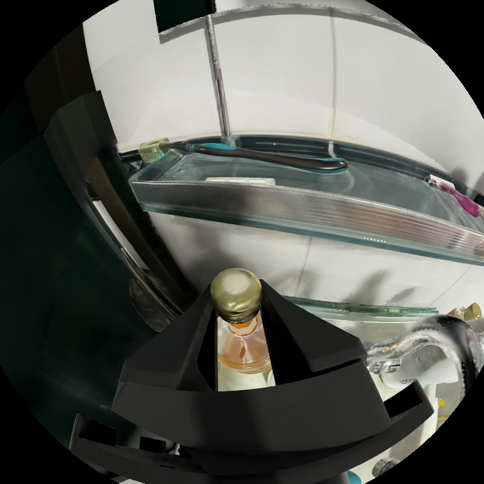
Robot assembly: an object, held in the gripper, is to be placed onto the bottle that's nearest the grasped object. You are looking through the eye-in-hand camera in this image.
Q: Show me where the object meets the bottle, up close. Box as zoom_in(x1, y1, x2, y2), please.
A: zoom_in(200, 250, 300, 350)
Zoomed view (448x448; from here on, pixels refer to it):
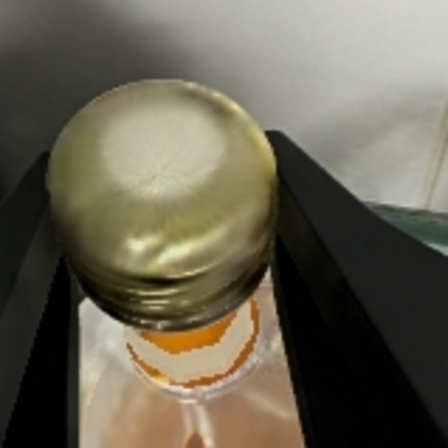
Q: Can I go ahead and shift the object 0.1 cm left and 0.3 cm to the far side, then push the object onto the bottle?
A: No. Tilt the object's back end 4° left and 4° to the far side, pivoting on its bottom. Then make that move, and push it straight on.
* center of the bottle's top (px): [182, 297]
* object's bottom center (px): [169, 233]
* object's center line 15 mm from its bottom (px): [165, 188]
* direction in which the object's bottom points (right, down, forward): [0.01, 0.64, 0.77]
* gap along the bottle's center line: 3.2 cm
